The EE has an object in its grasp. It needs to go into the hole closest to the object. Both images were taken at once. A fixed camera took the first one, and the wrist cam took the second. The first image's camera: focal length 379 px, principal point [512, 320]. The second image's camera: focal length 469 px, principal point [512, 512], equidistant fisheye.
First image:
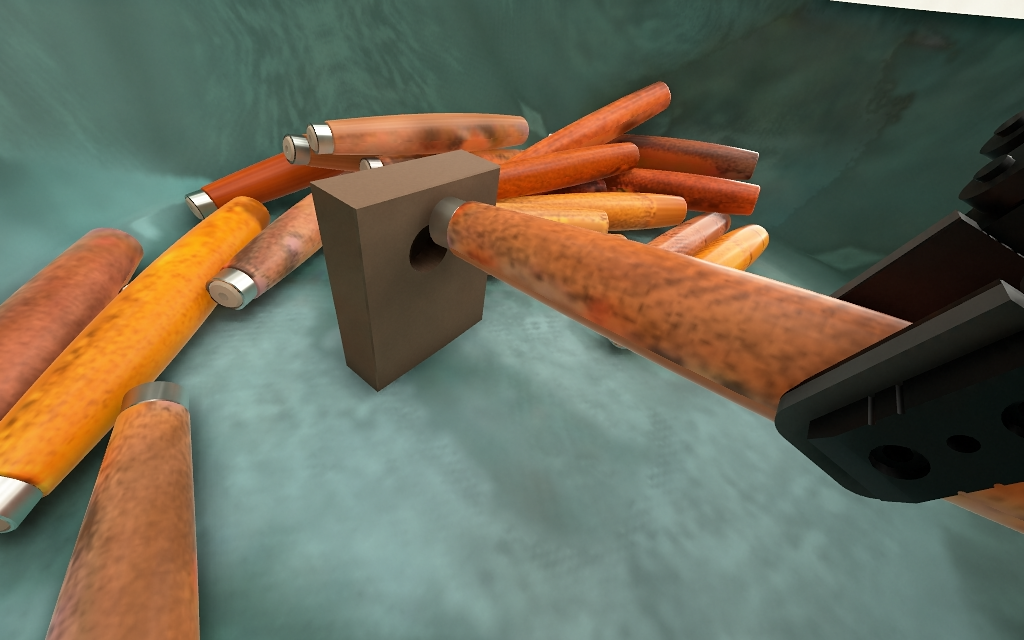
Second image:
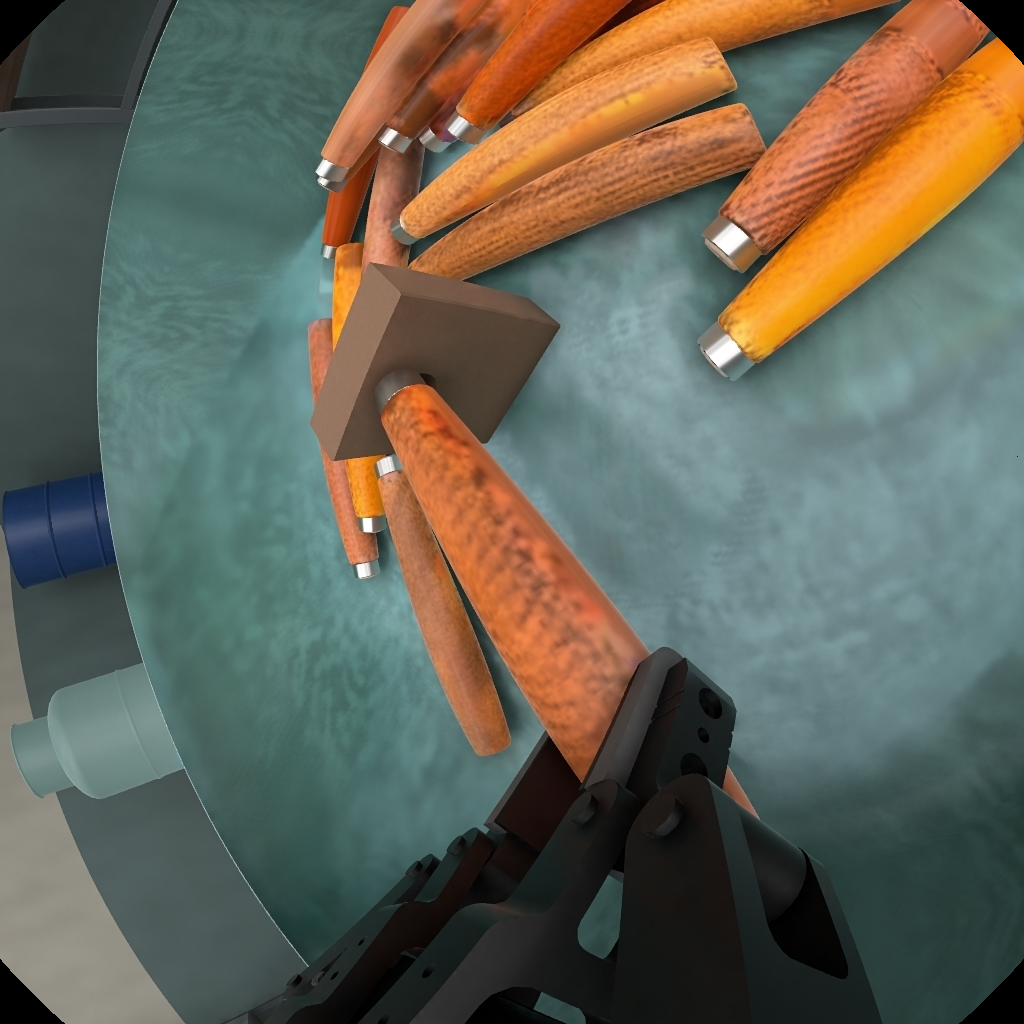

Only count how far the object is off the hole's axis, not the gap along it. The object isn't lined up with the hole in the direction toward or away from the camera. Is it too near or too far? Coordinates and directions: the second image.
Too near
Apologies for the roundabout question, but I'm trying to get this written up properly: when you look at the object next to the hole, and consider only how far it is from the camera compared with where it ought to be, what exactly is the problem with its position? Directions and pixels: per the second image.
It's too close to the camera
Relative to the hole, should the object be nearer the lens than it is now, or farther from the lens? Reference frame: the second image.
Farther
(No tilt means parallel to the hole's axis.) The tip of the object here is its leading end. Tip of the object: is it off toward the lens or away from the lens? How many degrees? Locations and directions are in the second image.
Away from the lens, 5°
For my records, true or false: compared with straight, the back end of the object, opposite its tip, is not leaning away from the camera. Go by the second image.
True
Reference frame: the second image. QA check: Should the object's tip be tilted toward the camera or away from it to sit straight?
The tip should be tilted 5° toward the camera.
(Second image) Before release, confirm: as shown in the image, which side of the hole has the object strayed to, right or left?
Left
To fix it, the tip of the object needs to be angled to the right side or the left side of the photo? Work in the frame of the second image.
It needs to be angled to the left side.
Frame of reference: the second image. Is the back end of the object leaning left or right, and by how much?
Left, 4°
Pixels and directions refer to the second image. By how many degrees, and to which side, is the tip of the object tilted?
4° to the right
